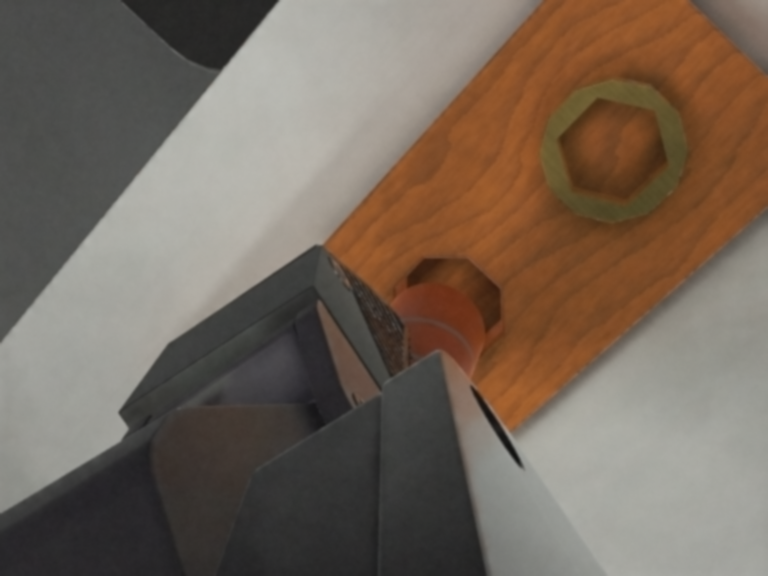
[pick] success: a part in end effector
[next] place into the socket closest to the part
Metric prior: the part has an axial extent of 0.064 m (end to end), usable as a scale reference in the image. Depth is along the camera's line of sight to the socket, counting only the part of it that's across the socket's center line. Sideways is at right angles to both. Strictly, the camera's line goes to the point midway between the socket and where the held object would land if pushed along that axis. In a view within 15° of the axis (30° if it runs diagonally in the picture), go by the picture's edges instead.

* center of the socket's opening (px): [447, 310]
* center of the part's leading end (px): [435, 328]
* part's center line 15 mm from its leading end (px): [421, 355]
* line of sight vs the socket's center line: 21 deg
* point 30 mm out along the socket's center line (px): [423, 354]
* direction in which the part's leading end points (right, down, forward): [0.26, -0.36, 0.90]
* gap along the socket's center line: 5.5 mm
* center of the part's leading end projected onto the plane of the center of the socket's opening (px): [439, 321]

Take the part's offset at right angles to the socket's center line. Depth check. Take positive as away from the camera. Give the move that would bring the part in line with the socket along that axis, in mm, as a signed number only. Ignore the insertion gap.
-3.4

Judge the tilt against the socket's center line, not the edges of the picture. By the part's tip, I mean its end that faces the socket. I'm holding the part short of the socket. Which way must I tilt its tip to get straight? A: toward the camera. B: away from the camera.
B
